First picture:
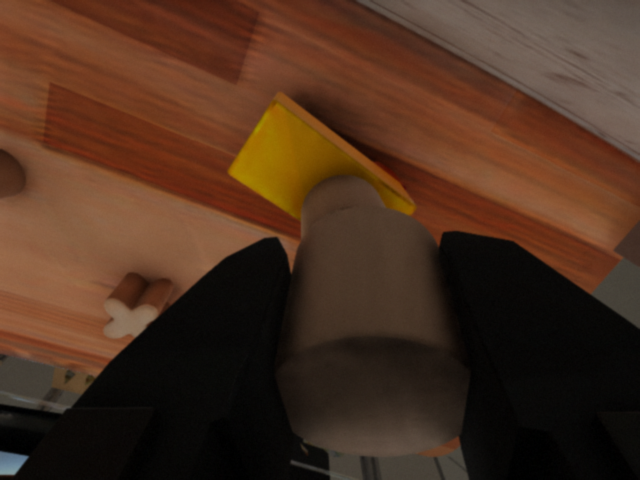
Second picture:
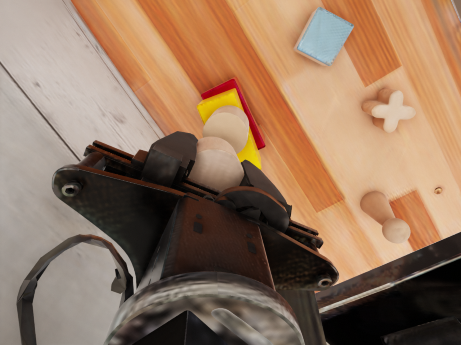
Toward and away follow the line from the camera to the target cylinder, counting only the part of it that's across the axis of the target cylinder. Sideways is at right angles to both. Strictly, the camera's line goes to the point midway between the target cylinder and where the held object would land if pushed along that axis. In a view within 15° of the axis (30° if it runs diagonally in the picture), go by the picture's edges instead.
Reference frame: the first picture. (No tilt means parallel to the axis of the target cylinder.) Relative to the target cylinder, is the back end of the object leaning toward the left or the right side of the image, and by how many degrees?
Toward the left side, 9 degrees
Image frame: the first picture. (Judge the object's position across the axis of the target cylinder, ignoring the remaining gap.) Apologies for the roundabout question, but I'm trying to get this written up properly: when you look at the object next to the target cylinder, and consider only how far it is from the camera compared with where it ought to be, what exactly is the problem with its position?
It's too close to the camera
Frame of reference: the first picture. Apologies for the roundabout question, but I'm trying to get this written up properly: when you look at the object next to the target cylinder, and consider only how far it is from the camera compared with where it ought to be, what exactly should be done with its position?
Move it farther from the camera
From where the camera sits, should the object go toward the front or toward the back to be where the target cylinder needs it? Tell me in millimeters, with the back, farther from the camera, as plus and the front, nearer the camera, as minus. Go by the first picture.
+10.5 mm
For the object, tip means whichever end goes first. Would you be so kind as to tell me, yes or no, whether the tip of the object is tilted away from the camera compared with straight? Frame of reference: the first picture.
No
